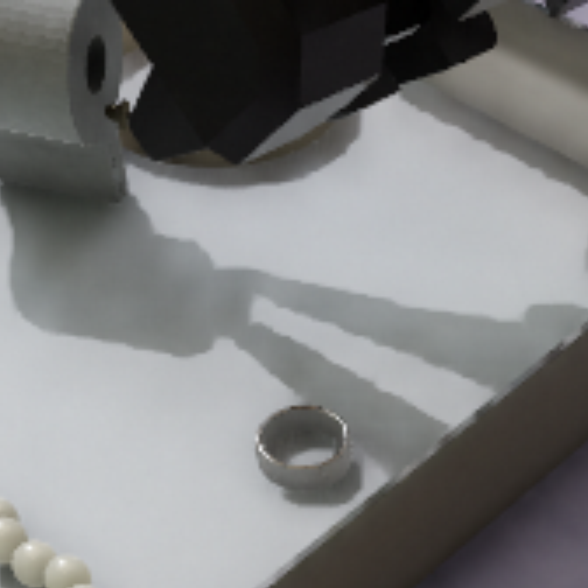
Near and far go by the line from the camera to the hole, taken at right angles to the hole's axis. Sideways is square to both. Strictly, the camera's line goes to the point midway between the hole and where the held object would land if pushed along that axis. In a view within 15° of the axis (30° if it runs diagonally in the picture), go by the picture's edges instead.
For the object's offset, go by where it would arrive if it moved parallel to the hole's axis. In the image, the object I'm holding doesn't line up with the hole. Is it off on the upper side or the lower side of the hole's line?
lower
